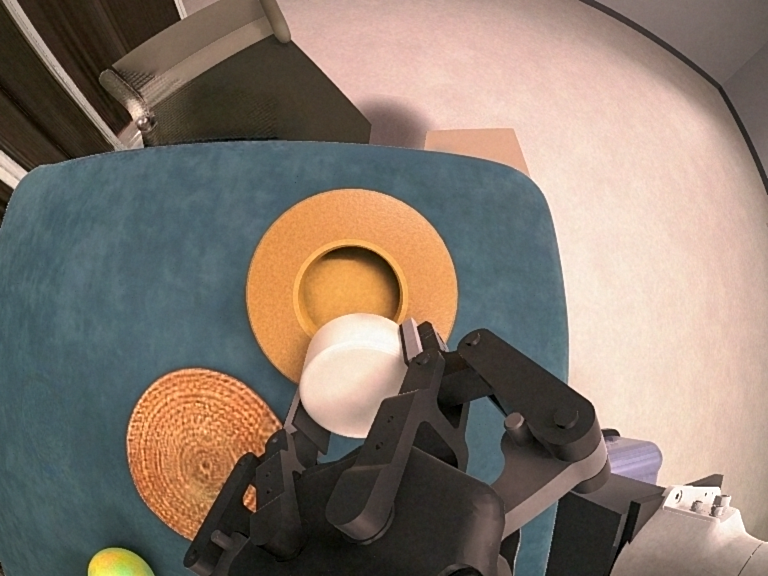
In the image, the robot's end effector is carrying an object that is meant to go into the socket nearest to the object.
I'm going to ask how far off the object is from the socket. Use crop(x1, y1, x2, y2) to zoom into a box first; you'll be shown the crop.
crop(140, 90, 510, 460)
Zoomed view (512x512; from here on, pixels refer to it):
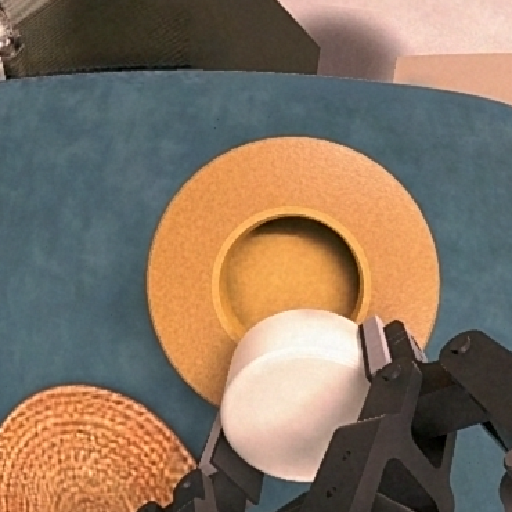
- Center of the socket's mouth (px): (290, 287)
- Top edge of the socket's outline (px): (290, 213)
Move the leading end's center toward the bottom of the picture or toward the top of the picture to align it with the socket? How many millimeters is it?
30.7 mm up
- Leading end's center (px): (306, 376)
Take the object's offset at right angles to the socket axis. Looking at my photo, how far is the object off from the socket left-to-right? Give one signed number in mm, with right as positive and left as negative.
+6.0 mm
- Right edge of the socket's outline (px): (364, 287)
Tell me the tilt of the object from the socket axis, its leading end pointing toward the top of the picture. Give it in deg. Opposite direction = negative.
+18
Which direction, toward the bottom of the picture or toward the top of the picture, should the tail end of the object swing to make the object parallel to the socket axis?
Up
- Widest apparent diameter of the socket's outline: 146 px
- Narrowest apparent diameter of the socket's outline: 144 px
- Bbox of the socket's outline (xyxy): [219, 214, 363, 358]
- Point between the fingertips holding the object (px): (311, 387)
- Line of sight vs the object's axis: 34°
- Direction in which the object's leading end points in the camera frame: [-0.06, -0.37, 0.93]
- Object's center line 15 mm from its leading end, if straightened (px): (305, 389)
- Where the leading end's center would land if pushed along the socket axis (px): (307, 366)
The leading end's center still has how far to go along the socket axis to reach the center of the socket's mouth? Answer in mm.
Unclear when looking along the axis: about 0 to 17 mm. A side view would help.
